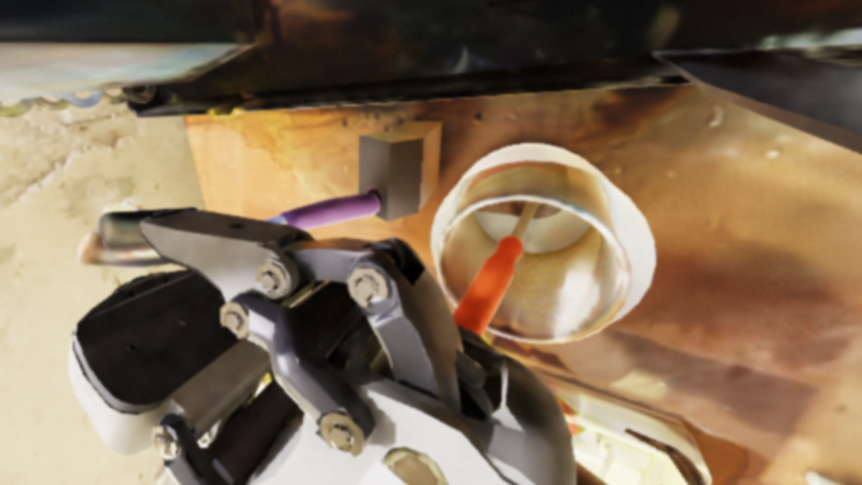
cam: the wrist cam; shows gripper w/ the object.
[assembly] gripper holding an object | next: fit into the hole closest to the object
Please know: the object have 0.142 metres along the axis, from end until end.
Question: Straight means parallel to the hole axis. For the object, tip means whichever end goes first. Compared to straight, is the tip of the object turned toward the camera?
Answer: No
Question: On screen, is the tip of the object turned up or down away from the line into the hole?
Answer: down
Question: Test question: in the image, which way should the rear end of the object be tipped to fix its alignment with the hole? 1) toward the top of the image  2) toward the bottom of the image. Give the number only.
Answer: 2
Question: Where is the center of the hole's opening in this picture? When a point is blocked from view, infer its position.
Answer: (374, 198)
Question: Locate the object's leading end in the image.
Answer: (371, 204)
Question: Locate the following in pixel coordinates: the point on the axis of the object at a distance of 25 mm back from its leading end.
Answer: (342, 209)
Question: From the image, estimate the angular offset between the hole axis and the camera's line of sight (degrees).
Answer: 54
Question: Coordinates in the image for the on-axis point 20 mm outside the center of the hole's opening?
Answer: (345, 205)
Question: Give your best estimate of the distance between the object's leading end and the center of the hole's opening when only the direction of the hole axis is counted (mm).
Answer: 2.9
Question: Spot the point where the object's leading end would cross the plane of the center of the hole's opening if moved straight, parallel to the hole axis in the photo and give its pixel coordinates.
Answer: (375, 203)
